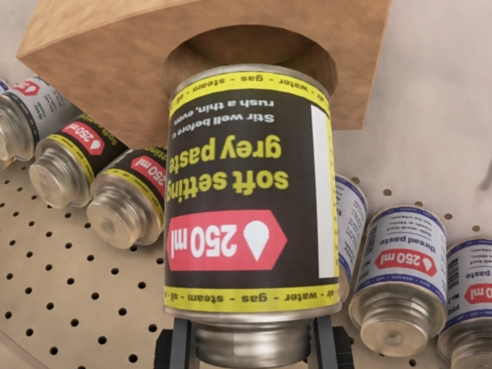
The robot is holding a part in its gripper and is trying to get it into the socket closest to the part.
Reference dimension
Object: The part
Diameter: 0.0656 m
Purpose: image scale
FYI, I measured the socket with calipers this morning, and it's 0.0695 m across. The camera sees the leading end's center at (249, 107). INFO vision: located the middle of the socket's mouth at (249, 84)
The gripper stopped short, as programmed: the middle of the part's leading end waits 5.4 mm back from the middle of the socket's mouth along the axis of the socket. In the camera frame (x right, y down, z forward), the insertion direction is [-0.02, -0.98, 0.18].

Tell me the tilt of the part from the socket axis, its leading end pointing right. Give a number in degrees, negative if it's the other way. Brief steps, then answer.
Leading end at (249, 107)
50 mm back along its center line: (250, 229)
If it were straight, that would be at (250, 228)
The difference has a component of 0.2 px right
At about 2.7 px/mm, that's 0.2 / 2.7 = 0.1 mm
Its tail end leans asin(0.1 / 50) = 0° that way
Answer: 0
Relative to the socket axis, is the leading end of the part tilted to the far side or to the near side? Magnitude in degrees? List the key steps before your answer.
Leading end at (249, 107)
50 mm back along its center line: (250, 229)
If it were straight, that would be at (250, 228)
The difference has a component of 1.5 px to the far side
At about 0.49 px/mm, that's 1.5 / 0.49 = 3.1 mm
Its tail end leans asin(3.1 / 50) = 4° that way, so its leading end points to the near side
Answer: Near side, 4 degrees
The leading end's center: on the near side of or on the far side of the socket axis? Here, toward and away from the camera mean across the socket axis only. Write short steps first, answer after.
Leading end at (249, 107), socket at (249, 84)
Gap along the axis ≈ 5.4 mm
Pushed straight in, it lands at (249, 96)
Its miss has a component of 11.9 px to the far side
Scale that way ≈ 1.32 px/mm
Offset = 11.9 / 1.32 = 9.0 mm
Answer: Far side
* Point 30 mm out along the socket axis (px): (249, 154)
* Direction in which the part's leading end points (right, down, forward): [-0.02, -0.99, 0.12]
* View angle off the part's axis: 63 degrees
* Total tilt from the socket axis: 3 degrees
